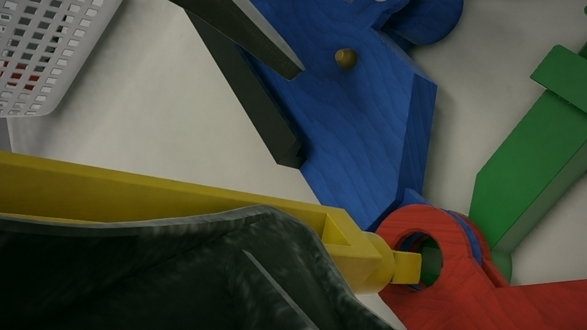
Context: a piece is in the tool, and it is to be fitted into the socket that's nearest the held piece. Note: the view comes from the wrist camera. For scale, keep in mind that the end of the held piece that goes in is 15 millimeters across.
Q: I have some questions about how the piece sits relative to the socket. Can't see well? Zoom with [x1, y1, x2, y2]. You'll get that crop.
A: [290, 140, 480, 330]
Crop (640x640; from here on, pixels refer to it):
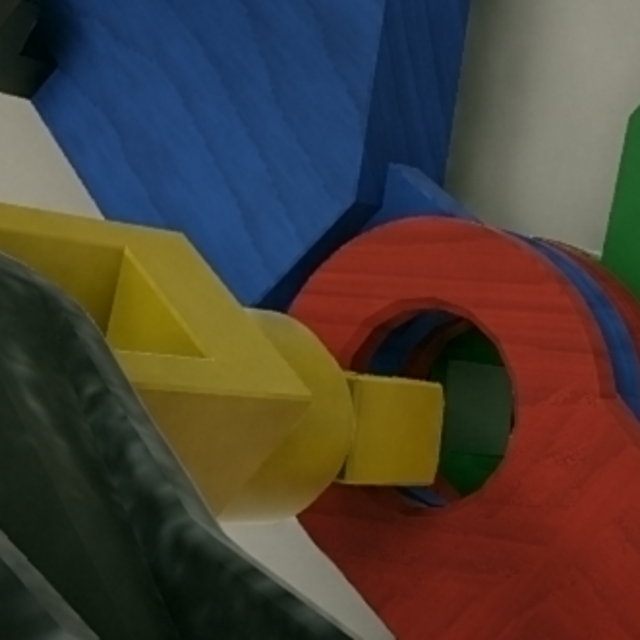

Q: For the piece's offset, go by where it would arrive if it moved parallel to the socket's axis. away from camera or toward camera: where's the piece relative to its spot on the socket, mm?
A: away from camera, 1.8 mm

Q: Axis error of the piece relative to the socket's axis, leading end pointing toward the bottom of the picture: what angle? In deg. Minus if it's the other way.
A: -1

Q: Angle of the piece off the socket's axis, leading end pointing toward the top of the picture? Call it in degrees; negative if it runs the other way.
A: 1

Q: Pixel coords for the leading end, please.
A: [384, 424]

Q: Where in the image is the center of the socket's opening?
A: [420, 406]

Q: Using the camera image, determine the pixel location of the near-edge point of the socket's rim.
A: [513, 413]

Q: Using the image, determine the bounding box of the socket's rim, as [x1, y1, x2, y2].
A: [334, 303, 512, 510]

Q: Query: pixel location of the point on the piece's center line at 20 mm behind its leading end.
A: [253, 415]

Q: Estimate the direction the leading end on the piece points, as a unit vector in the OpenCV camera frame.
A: [0.70, 0.16, 0.70]

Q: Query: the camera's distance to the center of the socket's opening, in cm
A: 17.8 cm

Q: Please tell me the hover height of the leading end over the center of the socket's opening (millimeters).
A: 3.1

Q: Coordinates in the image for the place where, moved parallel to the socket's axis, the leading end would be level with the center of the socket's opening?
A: [402, 425]

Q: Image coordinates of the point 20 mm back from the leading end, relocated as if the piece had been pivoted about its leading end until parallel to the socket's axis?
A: [253, 413]
